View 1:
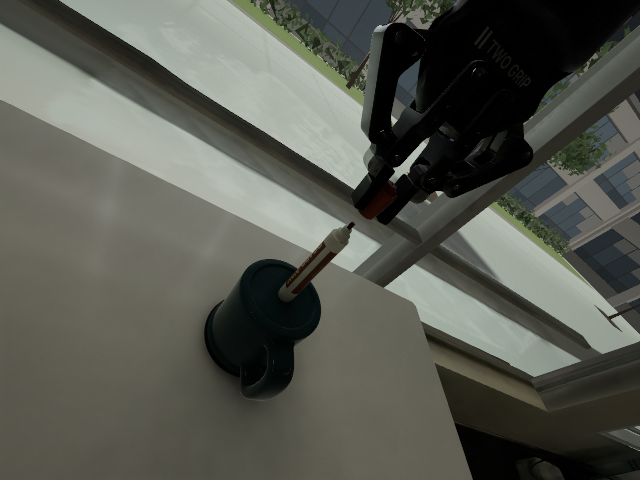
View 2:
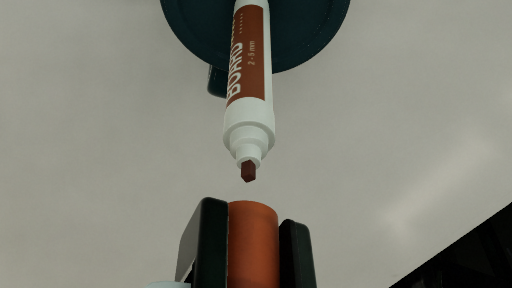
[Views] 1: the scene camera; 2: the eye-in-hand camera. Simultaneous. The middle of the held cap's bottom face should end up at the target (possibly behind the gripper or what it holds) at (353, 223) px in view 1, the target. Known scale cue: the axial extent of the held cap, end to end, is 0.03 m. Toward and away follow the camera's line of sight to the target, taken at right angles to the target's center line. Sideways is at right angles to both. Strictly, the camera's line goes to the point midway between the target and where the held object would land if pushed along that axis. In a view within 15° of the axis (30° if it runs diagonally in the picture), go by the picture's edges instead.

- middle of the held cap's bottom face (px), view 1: [364, 210]
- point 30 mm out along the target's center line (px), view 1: [378, 197]
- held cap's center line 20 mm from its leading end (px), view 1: [382, 193]
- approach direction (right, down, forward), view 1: [-0.57, 0.63, 0.53]
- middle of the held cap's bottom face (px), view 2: [246, 216]
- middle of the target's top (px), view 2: [248, 178]
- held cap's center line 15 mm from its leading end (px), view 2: [243, 266]
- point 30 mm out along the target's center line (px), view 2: [246, 266]
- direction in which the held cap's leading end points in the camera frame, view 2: [0.05, -0.76, 0.64]
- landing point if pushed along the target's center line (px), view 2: [247, 178]
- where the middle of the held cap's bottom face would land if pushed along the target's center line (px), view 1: [353, 223]
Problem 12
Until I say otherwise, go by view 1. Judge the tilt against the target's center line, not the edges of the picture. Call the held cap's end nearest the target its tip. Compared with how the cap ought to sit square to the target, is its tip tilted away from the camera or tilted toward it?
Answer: Away from the camera
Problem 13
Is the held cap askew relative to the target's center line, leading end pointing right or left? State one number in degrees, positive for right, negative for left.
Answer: -2
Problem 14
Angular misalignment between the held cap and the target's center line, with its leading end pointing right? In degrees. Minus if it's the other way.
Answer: -2
